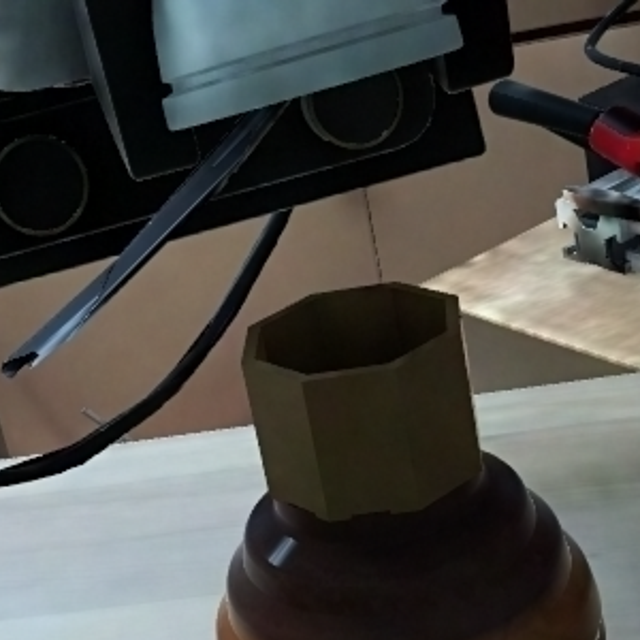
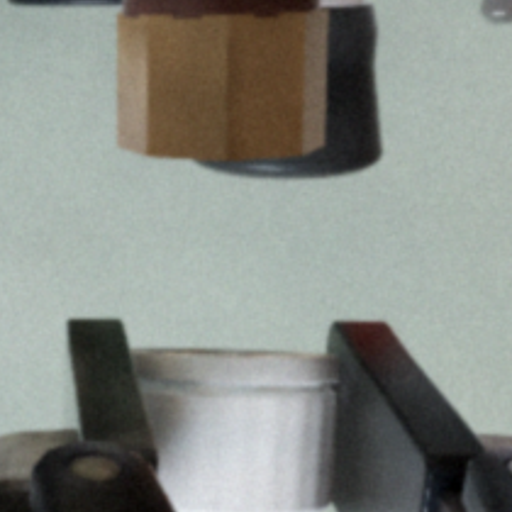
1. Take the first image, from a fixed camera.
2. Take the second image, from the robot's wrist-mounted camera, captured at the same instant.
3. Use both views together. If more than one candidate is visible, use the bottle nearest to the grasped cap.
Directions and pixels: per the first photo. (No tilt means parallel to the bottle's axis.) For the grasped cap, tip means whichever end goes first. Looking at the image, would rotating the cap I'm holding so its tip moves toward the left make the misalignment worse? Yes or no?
No

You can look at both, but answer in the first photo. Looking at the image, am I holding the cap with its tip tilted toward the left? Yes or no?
No

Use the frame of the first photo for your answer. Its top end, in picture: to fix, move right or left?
right

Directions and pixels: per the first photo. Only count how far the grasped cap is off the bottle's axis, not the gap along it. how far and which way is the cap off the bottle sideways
0.8 mm right

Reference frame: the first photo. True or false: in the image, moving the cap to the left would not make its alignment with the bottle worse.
True

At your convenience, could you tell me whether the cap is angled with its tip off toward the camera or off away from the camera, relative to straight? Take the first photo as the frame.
Toward

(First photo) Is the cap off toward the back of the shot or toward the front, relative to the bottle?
Toward the front

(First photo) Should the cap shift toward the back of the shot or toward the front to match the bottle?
Toward the back

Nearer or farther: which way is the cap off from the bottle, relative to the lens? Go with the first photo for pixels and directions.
Nearer
